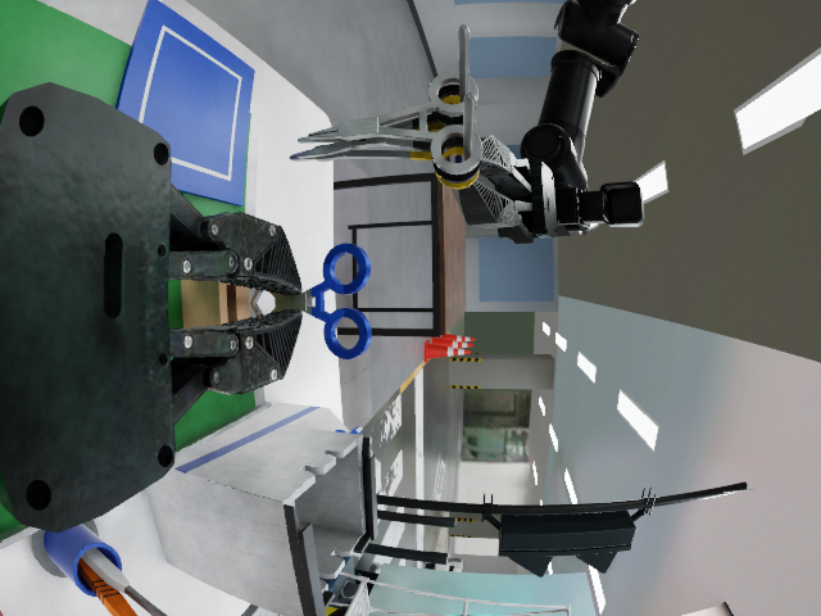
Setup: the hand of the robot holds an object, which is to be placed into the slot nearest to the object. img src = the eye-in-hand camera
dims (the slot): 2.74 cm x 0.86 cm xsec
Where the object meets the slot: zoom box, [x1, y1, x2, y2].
[200, 200, 380, 380]
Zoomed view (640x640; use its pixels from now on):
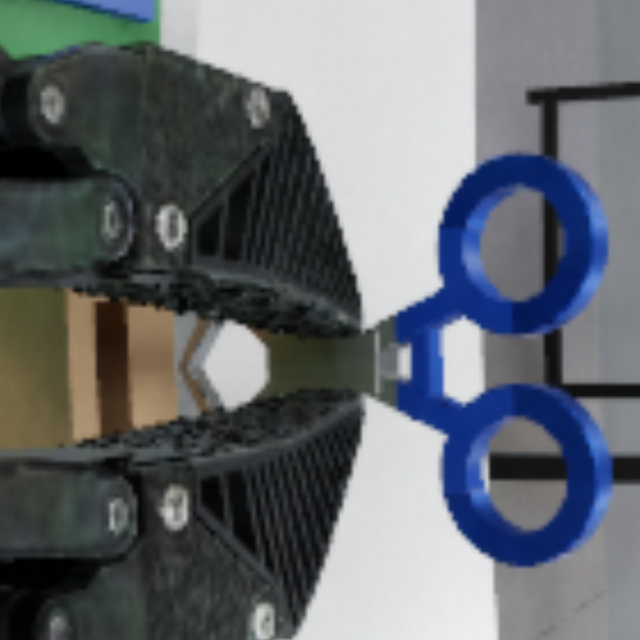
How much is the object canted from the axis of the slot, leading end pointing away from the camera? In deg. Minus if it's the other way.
6
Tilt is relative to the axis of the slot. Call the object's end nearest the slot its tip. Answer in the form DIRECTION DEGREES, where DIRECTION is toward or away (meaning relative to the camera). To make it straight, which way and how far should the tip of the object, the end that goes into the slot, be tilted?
toward 6
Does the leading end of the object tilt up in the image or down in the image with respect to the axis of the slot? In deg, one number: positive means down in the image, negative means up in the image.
0
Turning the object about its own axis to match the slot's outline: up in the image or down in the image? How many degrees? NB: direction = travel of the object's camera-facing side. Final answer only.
down, 3°
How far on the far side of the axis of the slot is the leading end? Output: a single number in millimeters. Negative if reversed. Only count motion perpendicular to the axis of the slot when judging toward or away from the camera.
17
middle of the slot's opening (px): (113, 382)
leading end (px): (185, 366)
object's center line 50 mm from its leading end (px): (416, 361)
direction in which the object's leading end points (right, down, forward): [-0.94, 0.01, 0.33]
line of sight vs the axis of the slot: 49°
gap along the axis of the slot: 3 mm
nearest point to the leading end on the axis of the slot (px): (125, 382)
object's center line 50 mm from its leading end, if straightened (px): (434, 361)
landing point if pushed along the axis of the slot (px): (173, 367)
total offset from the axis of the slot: 17 mm
